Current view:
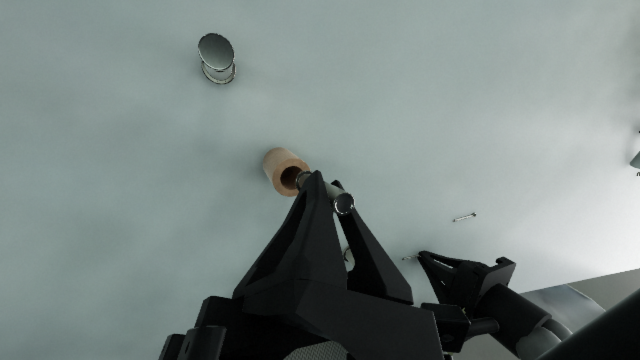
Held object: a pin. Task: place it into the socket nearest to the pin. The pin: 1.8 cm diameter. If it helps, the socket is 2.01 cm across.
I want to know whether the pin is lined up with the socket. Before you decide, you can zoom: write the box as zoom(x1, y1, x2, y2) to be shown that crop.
zoom(260, 150, 360, 250)
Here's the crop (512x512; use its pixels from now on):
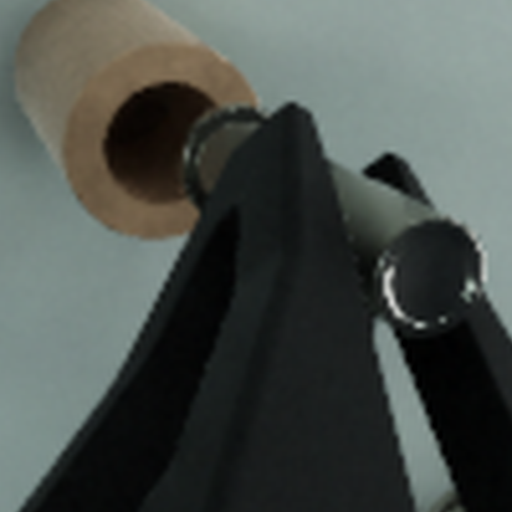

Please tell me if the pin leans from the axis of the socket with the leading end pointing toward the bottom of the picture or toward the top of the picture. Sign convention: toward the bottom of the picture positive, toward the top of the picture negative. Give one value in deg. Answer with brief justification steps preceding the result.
Leading end at [234, 161]
50 mm back along its center line: [378, 246]
If it were straight, that would be at [376, 298]
The difference has a component of 50.5 px toward the top of the picture
At about 8.23 px/mm, that's 50.5 / 8.23 = 6.1 mm
Its back end leans asin(6.1 / 50) = 7° that way, so its leading end points toward the bottom of the picture
Answer: 7

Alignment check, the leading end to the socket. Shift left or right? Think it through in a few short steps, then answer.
Leading end at [234, 161], socket at [167, 143]
Gap along the axis ≈ 12.8 mm
Pushed straight in, it lands at [208, 137]
Its miss has a component of 41.7 px right
Scale that way ≈ 6.12 px/mm
Offset = 41.7 / 6.12 = 6.8 mm
Answer: left

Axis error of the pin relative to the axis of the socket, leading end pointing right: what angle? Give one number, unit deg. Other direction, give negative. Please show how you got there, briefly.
Leading end at [234, 161]
50 mm back along its center line: [378, 246]
If it were straight, that would be at [376, 298]
The difference has a component of 2.1 px right
At about 8.28 px/mm, that's 2.1 / 8.28 = 0.3 mm
Its back end leans asin(0.3 / 50) = 0° that way
Answer: 0
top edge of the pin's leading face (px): [230, 102]
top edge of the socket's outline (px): [164, 82]
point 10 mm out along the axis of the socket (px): [184, 163]
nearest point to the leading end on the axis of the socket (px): [190, 169]
